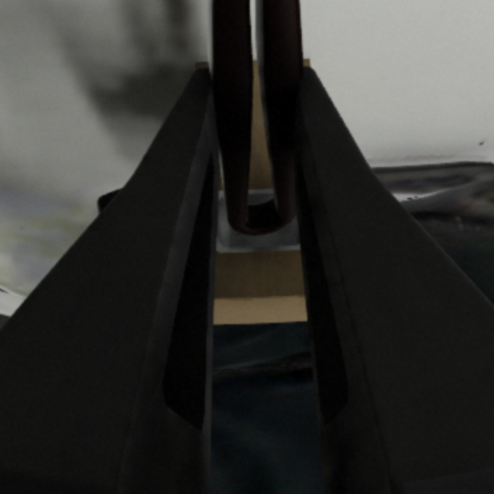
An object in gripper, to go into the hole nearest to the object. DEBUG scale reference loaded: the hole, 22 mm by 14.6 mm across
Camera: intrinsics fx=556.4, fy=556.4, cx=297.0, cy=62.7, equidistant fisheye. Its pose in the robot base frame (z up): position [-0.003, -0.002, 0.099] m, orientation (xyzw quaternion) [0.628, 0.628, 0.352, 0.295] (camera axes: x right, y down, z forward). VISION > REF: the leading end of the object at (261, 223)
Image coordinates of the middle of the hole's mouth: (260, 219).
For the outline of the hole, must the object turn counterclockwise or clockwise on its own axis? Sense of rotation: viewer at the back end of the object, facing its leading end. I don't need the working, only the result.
Clockwise

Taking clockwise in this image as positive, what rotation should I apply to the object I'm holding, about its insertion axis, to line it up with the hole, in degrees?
+9°

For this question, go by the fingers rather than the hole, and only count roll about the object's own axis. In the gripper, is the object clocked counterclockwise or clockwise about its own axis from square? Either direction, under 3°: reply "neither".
Counterclockwise

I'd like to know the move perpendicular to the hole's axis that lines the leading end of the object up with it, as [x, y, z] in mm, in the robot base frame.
[0.0, -0.1, -2.4]

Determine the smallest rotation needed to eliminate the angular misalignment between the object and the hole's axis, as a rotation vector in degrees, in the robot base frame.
[0, 10, 0]

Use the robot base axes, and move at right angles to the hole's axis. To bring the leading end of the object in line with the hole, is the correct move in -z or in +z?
-z

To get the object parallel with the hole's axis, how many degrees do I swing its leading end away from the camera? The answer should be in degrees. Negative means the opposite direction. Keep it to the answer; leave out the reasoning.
+10

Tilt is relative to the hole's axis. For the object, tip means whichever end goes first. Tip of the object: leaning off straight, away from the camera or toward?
Toward

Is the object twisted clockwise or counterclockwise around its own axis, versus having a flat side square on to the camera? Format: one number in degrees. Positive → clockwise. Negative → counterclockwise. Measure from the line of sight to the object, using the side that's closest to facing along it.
-8

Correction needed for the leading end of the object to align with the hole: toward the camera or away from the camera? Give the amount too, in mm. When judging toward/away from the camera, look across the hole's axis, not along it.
Away, 2.4 mm

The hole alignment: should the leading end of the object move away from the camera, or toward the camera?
Away

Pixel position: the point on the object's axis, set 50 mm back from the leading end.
(255, 84)

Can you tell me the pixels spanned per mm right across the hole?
3.9

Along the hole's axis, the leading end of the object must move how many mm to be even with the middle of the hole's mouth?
3.7 mm

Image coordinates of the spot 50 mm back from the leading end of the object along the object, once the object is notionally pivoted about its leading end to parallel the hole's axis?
(255, 126)

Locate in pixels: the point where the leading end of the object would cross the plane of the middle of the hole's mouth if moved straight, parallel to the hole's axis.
(261, 228)

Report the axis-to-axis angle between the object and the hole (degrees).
10°
